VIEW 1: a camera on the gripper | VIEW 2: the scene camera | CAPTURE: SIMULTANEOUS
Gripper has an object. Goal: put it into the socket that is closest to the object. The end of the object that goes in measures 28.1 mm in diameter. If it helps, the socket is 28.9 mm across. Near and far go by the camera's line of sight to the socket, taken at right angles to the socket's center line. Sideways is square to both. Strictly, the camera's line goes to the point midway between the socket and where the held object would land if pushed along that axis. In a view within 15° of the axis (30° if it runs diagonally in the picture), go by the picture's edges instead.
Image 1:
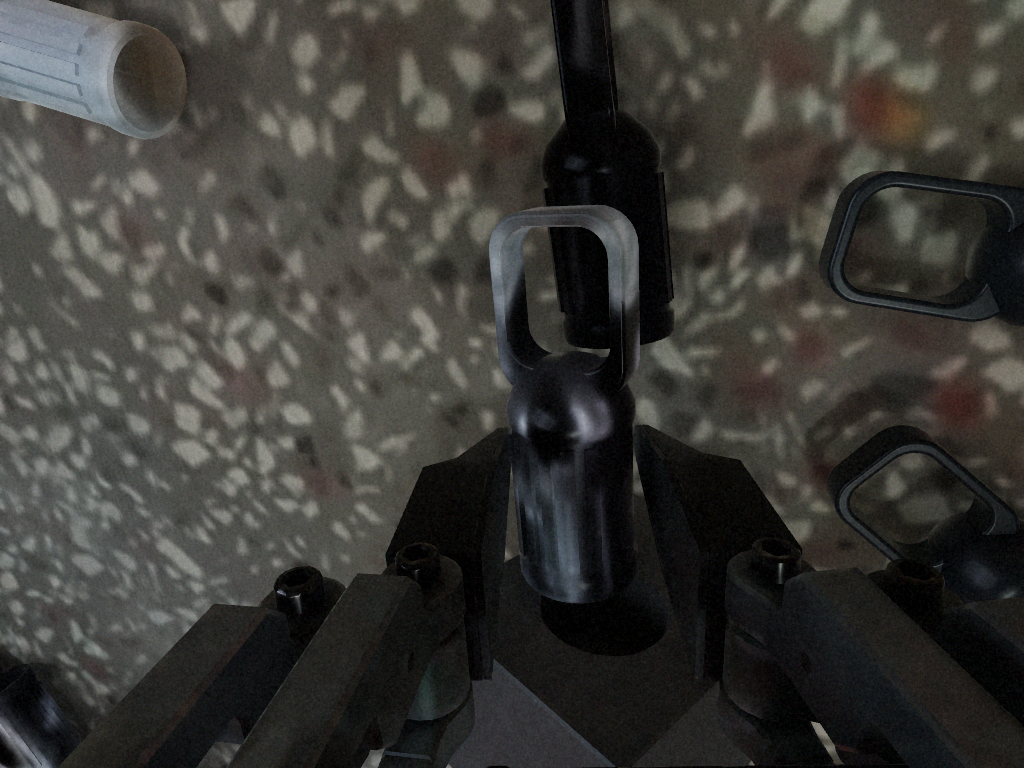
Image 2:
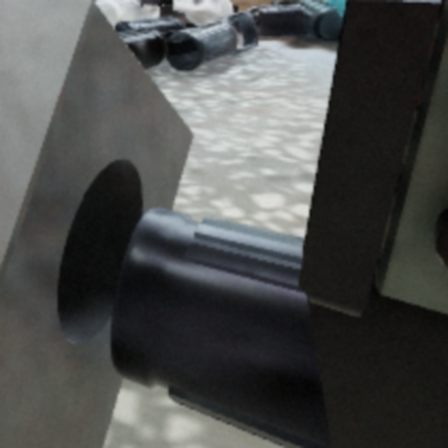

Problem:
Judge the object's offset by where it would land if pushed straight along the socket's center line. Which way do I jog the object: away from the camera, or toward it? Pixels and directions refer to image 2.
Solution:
toward

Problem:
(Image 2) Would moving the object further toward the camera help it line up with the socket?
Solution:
Yes

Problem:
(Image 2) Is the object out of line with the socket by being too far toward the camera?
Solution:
No

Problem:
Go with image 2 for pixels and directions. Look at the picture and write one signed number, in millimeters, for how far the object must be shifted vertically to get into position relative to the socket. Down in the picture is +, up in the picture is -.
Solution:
-4 mm

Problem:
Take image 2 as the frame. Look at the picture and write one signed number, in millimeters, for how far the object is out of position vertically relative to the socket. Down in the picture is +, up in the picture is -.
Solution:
+4 mm

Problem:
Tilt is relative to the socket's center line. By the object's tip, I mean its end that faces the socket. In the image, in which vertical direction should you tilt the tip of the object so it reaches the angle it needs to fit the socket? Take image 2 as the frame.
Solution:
Up

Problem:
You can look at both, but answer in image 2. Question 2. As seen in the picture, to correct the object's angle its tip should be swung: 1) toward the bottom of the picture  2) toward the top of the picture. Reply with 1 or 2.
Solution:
2

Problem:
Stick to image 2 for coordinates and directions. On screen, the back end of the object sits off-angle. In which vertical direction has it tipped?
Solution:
Up

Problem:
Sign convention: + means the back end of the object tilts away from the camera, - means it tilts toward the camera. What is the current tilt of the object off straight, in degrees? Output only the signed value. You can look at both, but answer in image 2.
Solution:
+4

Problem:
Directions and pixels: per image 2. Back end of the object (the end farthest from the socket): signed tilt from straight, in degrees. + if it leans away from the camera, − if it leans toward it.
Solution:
4°
